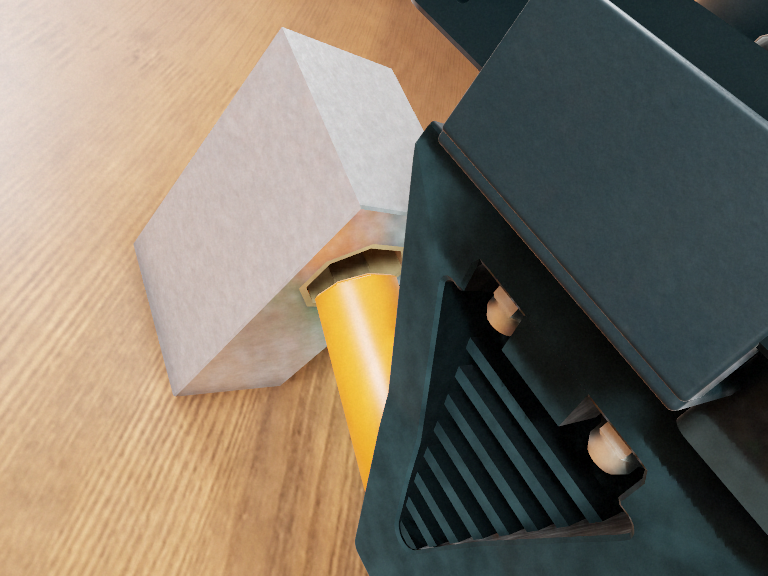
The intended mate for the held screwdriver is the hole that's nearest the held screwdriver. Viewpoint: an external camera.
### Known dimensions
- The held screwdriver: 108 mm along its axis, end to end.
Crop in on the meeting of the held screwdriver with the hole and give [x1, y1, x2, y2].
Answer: [240, 190, 490, 440]
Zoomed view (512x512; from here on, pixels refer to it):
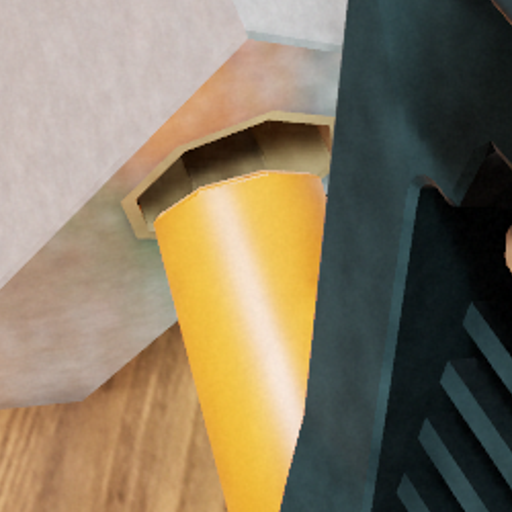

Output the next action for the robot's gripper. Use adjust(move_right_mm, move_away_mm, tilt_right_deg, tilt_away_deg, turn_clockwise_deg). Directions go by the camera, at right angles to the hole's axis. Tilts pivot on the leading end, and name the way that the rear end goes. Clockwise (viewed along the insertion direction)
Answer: adjust(1.0, -0.3, 6, -5, 0)

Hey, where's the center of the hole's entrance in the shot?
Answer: [237, 179]

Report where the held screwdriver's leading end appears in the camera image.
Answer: [237, 202]

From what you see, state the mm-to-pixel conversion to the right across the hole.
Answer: 9.3

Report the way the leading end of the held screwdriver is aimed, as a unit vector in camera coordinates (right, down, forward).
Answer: [-0.27, -0.91, 0.30]

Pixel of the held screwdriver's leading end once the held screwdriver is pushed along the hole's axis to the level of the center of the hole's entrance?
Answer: [229, 184]

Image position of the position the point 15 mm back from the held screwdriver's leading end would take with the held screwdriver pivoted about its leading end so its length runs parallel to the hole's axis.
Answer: [288, 326]
